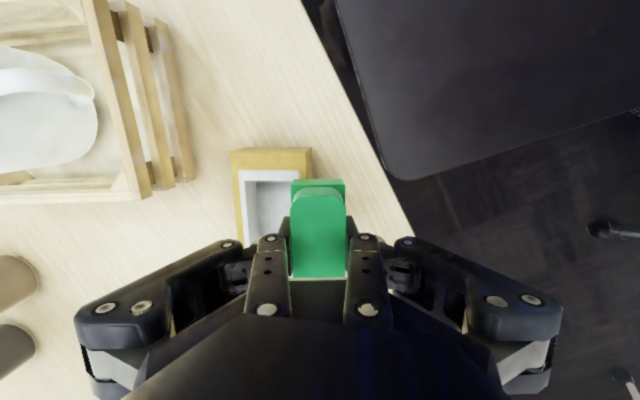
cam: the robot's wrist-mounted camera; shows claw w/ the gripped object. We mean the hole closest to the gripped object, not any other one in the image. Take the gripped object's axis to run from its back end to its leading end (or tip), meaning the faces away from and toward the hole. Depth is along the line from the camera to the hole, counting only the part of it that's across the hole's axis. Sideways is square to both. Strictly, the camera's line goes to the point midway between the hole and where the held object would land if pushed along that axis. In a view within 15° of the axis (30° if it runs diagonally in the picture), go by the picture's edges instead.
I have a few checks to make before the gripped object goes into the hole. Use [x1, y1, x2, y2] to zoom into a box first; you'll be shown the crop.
[140, 70, 430, 360]
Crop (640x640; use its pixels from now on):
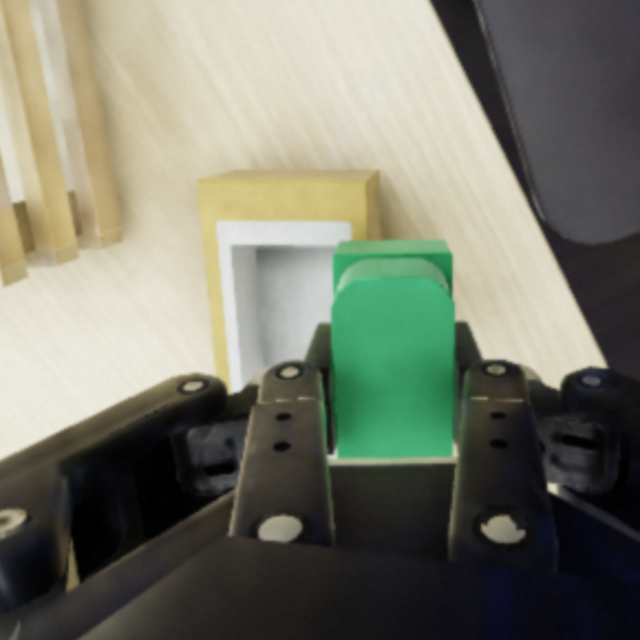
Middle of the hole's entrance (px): x=290, y=346
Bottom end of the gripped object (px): x=393, y=343
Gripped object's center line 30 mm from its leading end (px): x=394, y=385
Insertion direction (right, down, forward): [0.07, -0.28, 0.96]
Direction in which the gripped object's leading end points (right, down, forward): [-0.01, -0.25, 0.97]
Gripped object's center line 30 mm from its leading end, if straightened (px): x=384, y=387
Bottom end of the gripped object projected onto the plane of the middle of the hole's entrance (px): x=394, y=338

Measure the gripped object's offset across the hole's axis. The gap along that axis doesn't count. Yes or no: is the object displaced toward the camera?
Yes

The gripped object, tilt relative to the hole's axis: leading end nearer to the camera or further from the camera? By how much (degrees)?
Further, 3°

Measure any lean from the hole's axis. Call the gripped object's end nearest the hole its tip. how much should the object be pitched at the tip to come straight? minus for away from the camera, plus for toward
+3°

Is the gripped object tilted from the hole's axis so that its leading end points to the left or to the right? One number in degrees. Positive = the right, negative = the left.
-4

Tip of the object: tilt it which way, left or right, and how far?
4° to the right
